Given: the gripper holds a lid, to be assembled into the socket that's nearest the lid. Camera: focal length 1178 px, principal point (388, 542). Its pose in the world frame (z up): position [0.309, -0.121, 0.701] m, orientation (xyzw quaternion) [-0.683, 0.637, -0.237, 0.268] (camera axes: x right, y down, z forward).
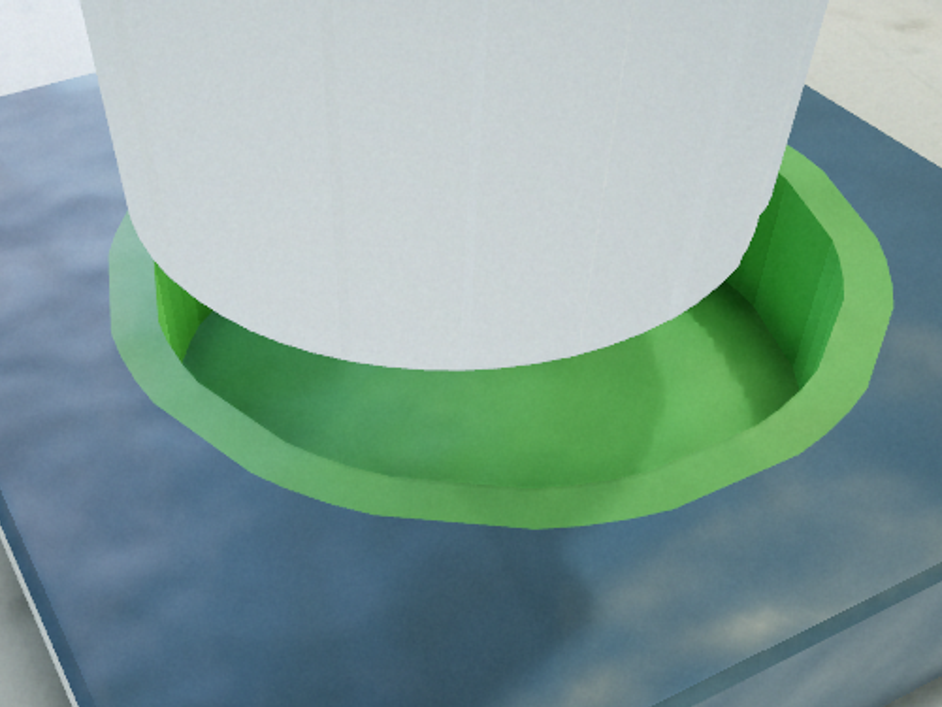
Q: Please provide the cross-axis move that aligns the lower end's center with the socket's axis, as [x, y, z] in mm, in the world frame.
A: [-6.8, -4.7, 0.0]

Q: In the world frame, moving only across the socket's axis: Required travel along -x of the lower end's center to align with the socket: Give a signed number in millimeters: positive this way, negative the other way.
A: 6.8

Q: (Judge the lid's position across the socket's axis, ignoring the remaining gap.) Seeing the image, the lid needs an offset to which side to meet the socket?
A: The right

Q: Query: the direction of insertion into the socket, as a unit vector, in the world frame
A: [0.00, 0.00, -1.00]

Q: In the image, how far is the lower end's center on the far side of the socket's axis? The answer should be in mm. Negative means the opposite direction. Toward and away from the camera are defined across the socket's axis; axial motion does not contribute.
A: 6.9

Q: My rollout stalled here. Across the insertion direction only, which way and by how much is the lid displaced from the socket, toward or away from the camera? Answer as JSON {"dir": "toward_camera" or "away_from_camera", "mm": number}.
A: {"dir": "away_from_camera", "mm": 6.9}

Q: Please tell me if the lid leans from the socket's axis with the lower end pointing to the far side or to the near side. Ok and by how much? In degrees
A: Far side, 0.8°

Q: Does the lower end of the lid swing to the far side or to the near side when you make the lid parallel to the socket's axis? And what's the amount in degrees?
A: Near side, 0.8°
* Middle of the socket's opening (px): (491, 246)
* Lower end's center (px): (444, 173)
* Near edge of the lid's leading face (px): (431, 381)
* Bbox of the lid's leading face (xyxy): [134, 29, 761, 378]
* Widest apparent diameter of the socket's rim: 691 px
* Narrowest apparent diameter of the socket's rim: 402 px
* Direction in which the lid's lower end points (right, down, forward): [0.01, 0.66, 0.75]
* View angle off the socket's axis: 56.1°
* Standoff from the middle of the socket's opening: 3.1 mm
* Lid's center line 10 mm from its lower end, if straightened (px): (446, 69)
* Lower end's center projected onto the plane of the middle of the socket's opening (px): (443, 203)
